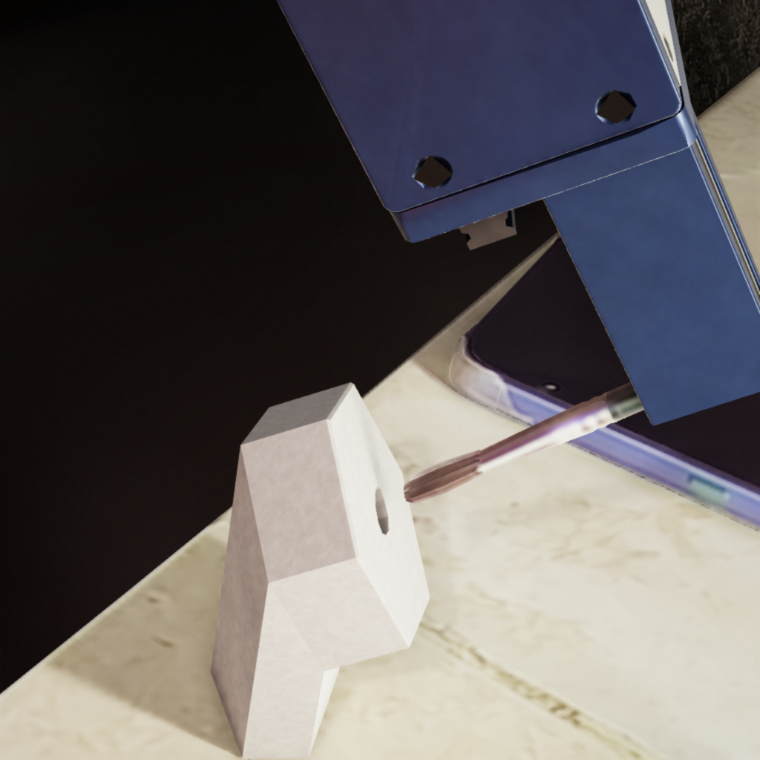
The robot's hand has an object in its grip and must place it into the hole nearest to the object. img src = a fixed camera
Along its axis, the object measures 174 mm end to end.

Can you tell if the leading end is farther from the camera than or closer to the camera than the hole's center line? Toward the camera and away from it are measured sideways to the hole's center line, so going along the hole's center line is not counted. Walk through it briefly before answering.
Leading end at [405, 493], hole at [381, 511]
Gap along the axis ≈ 4.8 mm
Pushed straight in, it lands at [382, 499]
Its miss has a component of 4.2 px farther from the camera
Scale that way ≈ 1.22 px/mm
Offset = 4.2 / 1.22 = 3.4 mm
Answer: farther

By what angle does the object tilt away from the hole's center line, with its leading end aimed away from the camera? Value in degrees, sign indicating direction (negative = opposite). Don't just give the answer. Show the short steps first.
If it were straight, the object would be seen about 77° from end-on
It's seen about 71° from end-on
Its back end leans 77 - 71 = 6° closer to the camera, so its leading end points farther from the camera
Answer: 6

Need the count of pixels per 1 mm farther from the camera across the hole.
1.2

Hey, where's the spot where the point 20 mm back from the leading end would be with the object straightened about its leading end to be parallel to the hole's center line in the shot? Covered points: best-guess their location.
[502, 464]

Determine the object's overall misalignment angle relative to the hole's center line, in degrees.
9
